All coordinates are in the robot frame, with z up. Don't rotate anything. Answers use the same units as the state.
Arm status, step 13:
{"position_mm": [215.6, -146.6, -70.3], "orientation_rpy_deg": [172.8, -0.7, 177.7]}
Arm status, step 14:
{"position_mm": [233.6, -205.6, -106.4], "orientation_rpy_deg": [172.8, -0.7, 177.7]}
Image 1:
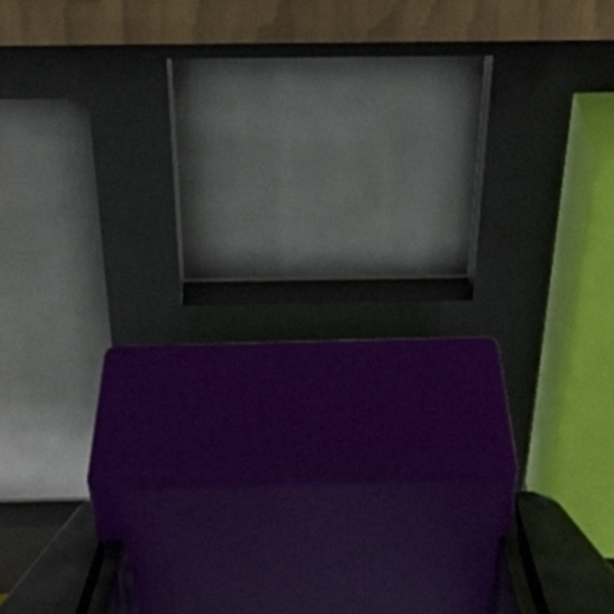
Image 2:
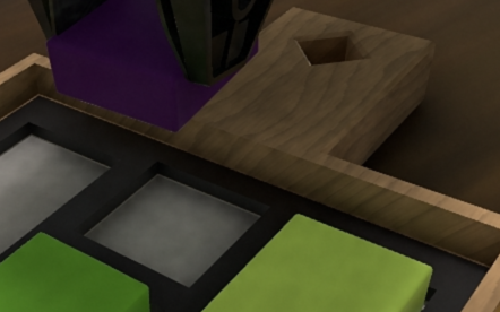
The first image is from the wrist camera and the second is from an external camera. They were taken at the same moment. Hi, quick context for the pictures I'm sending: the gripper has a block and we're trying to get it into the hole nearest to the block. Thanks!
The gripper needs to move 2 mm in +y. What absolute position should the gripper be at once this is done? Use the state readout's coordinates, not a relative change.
[233.6, -203.6, -106.4]
